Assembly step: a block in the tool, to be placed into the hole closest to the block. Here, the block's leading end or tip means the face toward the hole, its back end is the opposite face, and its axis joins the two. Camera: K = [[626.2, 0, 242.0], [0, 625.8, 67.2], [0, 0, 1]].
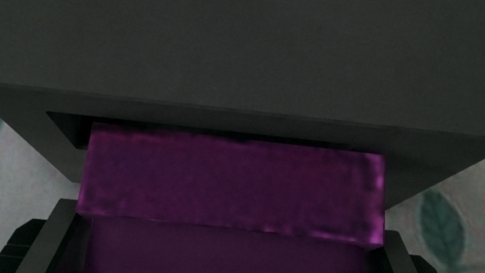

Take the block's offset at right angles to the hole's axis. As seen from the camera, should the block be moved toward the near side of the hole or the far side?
far

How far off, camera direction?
2.0 mm too close to the camera.

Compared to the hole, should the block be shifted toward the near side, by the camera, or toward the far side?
Toward the far side, 2.0 mm.

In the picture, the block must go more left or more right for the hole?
More left

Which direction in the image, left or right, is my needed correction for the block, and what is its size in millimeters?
Left, 8.6 mm
